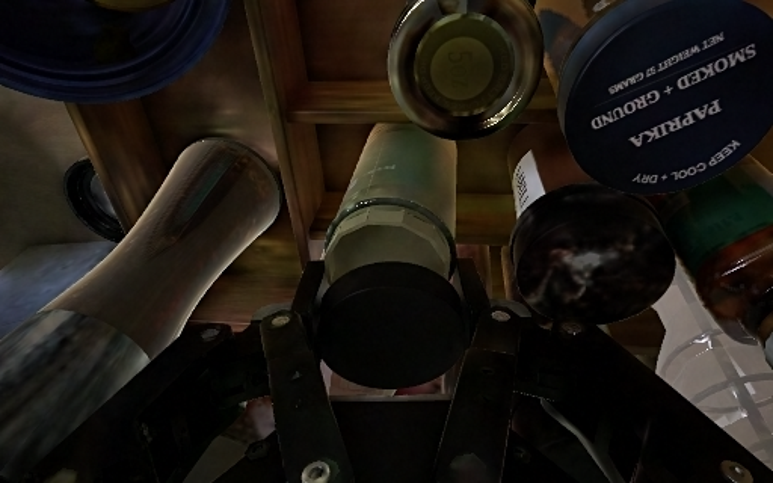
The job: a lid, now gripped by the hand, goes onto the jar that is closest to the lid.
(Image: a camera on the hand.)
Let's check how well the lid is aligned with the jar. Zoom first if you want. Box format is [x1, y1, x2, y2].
[200, 130, 480, 410]
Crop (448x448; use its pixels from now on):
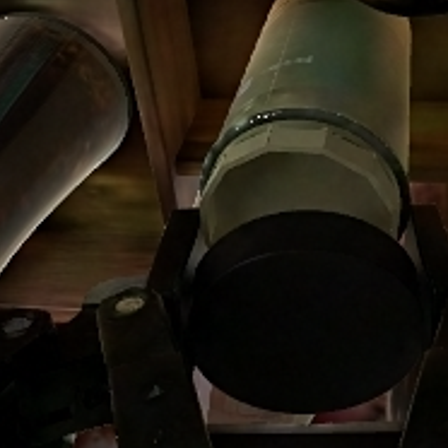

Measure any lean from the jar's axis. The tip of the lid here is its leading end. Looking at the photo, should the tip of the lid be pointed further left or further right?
It should be pointed further right.

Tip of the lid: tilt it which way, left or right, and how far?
8° to the right

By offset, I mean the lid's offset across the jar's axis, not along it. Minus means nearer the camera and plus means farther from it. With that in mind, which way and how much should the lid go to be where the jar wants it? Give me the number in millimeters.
-12.5 mm

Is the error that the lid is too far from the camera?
Yes
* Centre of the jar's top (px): (297, 229)
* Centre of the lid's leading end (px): (305, 299)
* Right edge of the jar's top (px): (398, 248)
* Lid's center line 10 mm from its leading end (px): (306, 333)
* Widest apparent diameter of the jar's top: 199 px
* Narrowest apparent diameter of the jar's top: 153 px
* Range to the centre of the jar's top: 16.4 cm
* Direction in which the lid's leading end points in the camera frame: [-0.01, -0.59, 0.81]
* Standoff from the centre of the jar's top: 7.8 mm
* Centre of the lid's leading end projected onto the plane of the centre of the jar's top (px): (309, 274)
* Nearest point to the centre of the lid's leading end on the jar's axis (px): (293, 252)
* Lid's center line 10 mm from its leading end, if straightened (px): (299, 333)
